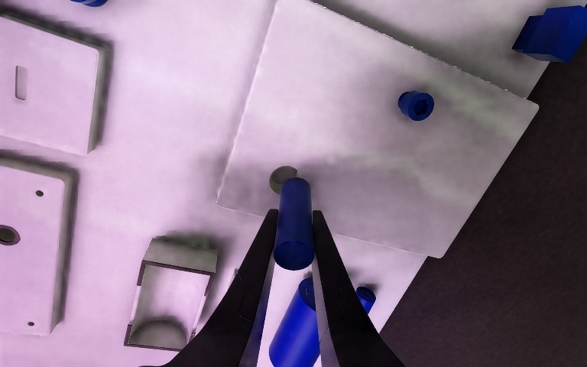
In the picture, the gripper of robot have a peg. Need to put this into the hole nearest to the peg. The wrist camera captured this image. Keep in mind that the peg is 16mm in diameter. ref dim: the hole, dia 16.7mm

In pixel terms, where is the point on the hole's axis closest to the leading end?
(286, 182)
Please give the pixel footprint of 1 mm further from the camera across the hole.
1.7
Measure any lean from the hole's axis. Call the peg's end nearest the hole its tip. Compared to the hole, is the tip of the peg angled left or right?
Right.
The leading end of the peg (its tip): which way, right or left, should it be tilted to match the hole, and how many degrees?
Left, 11.2°
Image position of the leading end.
(295, 189)
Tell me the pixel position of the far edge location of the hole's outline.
(290, 194)
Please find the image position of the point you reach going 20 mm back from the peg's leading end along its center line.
(295, 212)
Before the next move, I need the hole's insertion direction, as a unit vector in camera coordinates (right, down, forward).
[-0.15, -0.42, 0.89]
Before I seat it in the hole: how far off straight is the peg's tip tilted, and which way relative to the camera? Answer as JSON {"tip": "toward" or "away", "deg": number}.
{"tip": "toward", "deg": 3.2}
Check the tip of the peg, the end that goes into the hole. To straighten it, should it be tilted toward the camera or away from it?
Away from it
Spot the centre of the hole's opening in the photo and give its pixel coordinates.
(285, 180)
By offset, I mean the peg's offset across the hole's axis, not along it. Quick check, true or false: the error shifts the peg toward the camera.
False
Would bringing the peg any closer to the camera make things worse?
No
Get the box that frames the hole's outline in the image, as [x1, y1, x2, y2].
[269, 166, 301, 195]
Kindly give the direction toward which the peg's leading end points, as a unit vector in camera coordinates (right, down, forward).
[0.02, -0.52, 0.85]
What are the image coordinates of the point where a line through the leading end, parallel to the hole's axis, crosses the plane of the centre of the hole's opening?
(295, 187)
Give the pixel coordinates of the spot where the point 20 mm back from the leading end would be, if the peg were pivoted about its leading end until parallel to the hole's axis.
(302, 208)
